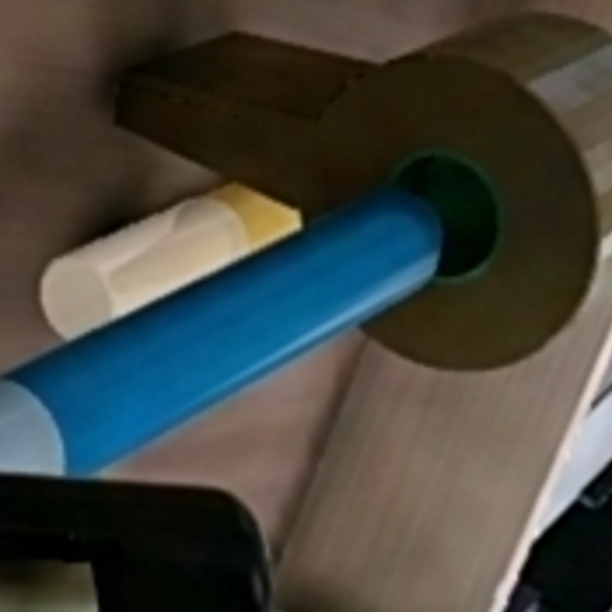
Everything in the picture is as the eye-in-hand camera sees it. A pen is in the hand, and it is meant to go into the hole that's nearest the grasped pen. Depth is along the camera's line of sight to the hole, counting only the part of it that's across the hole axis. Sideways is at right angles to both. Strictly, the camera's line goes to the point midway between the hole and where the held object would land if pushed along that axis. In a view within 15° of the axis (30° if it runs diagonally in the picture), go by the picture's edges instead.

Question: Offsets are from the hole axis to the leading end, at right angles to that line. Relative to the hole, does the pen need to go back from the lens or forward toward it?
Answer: Forward toward the lens, 5 mm.
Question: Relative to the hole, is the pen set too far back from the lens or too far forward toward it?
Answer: Too far back from the lens, 5 mm.
